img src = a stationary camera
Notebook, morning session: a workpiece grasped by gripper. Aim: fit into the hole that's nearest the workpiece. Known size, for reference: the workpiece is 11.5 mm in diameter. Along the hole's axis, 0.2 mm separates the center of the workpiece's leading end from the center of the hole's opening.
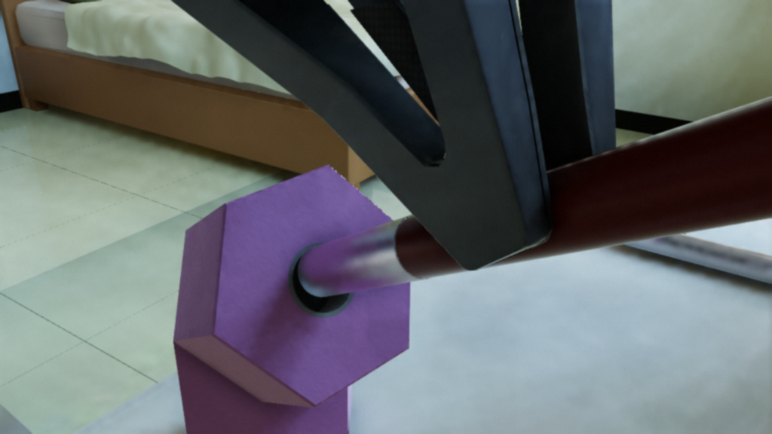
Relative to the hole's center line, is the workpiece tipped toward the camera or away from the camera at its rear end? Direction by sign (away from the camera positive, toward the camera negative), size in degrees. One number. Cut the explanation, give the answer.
0
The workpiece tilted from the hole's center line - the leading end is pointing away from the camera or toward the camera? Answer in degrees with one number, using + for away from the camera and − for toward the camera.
0
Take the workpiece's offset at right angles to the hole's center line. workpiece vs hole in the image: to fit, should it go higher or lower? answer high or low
low
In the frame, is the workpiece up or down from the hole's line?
It's up from the line in the frame.
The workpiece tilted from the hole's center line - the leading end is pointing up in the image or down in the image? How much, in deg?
up, 1°
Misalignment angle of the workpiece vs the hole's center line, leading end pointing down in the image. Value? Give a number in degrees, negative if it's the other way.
-1
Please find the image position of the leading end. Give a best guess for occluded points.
(319, 271)
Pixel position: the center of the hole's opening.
(323, 279)
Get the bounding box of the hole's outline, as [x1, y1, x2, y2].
[292, 247, 351, 312]
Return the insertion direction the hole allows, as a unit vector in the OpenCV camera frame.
[-0.52, 0.20, 0.83]
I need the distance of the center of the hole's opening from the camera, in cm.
14.8 cm
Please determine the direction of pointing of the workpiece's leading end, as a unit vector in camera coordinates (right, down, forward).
[-0.52, 0.18, 0.84]
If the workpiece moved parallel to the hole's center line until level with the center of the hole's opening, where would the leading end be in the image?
(319, 271)
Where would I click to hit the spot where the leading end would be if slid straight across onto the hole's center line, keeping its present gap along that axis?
(323, 279)
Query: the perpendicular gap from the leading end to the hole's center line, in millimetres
2.0 mm
